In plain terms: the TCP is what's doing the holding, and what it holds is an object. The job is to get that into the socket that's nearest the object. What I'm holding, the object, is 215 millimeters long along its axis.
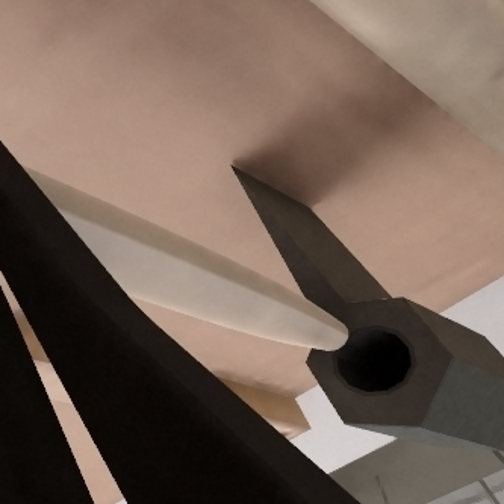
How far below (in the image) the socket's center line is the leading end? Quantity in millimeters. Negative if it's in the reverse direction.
-1.9

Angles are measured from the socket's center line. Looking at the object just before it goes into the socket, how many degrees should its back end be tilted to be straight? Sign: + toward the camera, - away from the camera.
+3°

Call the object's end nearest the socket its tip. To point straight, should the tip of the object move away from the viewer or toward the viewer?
away

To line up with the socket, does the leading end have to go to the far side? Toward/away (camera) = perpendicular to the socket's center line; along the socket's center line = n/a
No

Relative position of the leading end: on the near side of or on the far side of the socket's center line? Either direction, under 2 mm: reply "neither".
Far side

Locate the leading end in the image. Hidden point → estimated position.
(335, 337)

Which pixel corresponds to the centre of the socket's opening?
(372, 360)

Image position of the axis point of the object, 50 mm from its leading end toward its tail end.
(170, 272)

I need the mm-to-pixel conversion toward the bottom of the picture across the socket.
4.8

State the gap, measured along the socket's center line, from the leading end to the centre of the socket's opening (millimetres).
2.9 mm

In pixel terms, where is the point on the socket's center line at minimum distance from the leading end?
(365, 357)
